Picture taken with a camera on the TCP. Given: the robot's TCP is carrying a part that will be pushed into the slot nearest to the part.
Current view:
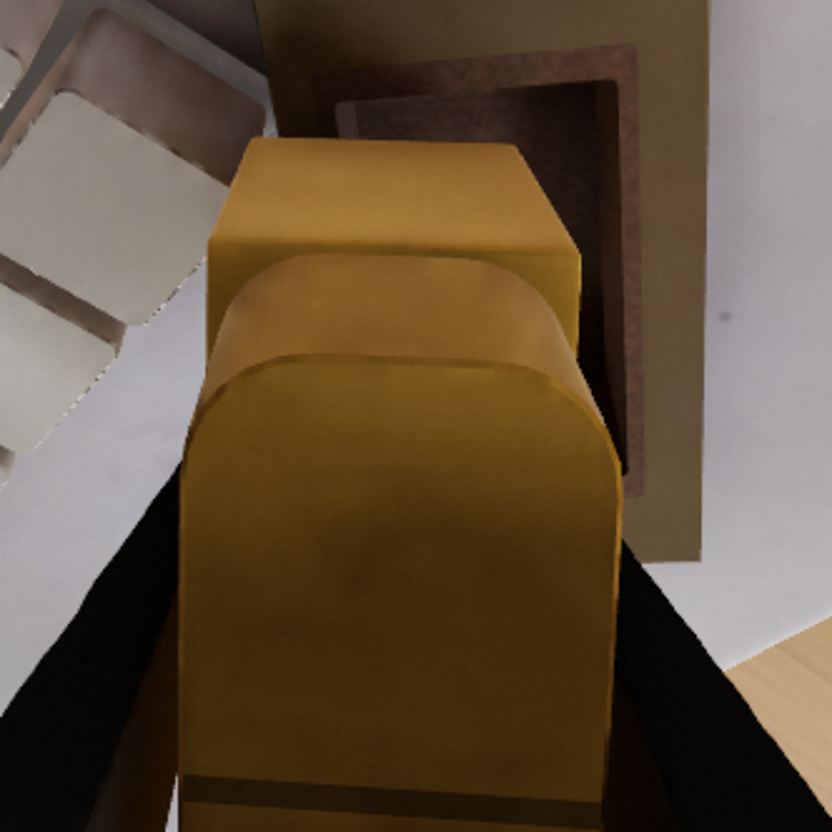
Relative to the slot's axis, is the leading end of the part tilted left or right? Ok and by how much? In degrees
3.2 degrees left
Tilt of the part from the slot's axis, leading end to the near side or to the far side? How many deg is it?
22.0 degrees to the far side
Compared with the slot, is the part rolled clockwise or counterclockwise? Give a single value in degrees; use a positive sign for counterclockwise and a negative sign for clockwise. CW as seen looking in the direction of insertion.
-8.4
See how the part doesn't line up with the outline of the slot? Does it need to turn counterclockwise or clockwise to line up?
counterclockwise
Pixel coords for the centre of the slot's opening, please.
(493, 305)
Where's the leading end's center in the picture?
(375, 406)
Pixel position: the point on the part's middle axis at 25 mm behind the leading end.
(380, 527)
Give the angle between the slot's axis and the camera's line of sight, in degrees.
42.6
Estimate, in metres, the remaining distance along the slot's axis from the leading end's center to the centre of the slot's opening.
0.0169 m
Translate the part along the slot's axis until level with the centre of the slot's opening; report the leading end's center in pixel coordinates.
(377, 303)
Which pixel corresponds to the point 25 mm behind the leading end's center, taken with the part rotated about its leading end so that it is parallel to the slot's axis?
(371, 610)
